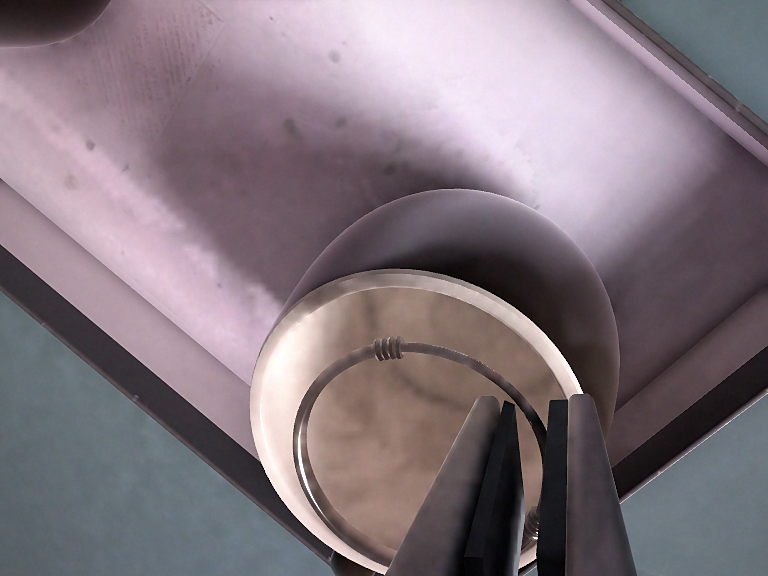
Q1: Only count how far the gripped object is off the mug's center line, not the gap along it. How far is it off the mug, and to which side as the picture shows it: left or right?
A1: 3.8 mm to the right
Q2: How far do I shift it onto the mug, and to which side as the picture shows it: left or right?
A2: 3.8 mm to the left
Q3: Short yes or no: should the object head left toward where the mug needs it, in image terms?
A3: Yes
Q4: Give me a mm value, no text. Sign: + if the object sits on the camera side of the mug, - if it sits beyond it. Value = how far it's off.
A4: 6.1
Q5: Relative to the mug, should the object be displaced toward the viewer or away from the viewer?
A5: Away from the viewer
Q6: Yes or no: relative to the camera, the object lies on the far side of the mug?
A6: No
